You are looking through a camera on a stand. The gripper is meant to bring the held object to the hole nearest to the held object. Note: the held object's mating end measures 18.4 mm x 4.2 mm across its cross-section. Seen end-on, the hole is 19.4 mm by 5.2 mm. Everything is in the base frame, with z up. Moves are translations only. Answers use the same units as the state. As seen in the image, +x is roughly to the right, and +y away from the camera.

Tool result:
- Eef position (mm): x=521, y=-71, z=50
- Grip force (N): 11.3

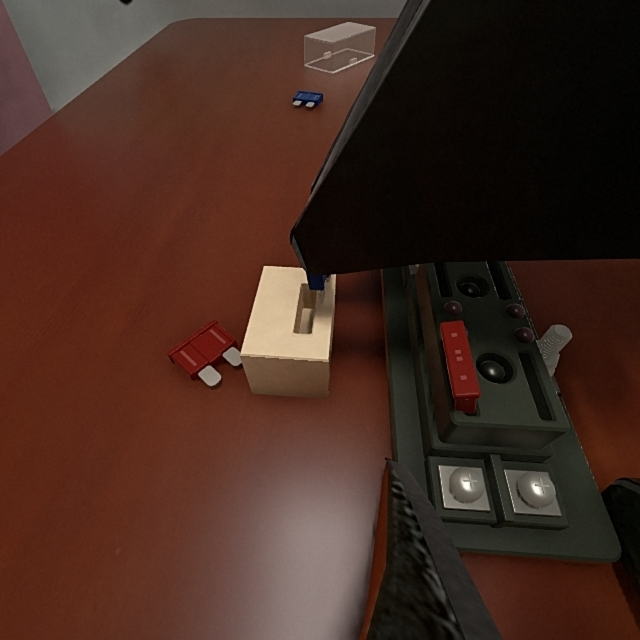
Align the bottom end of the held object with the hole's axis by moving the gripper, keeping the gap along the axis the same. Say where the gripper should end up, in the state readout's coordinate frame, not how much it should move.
x=516, y=-76, z=50
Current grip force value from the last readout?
11.3 N
